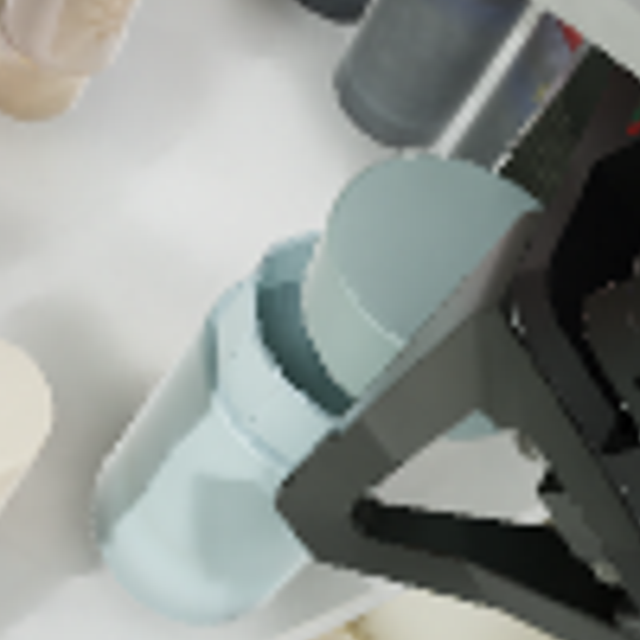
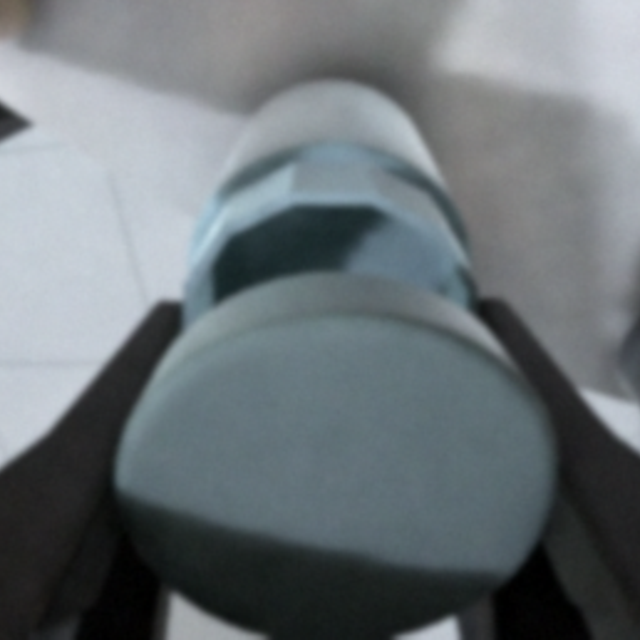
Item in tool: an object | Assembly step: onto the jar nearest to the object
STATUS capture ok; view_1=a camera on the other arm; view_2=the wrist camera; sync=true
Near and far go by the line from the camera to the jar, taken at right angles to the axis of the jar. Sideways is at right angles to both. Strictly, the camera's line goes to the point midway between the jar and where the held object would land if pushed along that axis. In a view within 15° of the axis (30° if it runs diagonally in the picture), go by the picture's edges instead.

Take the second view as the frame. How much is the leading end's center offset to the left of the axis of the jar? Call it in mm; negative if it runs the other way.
-0.5
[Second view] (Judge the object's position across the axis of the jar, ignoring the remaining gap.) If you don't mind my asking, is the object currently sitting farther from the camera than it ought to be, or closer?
farther
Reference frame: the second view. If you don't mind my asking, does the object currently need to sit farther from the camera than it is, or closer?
closer
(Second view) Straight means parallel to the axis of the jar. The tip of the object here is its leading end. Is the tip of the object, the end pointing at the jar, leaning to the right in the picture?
No
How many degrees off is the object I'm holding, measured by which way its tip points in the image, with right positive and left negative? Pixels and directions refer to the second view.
-2°
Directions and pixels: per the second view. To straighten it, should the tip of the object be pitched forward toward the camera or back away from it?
The tip should be pitched forward toward the camera.
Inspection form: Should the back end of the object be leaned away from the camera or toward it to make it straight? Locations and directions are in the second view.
The back end should be leaned 10° away from the camera.
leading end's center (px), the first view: (428, 328)
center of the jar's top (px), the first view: (349, 328)
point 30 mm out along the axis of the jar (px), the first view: (435, 214)
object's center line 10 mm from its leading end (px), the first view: (449, 284)
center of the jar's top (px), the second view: (329, 326)
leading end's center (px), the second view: (334, 435)
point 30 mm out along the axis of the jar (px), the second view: (328, 491)
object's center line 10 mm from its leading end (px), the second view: (337, 480)
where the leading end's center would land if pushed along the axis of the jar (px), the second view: (334, 390)
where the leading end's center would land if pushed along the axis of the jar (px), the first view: (400, 363)
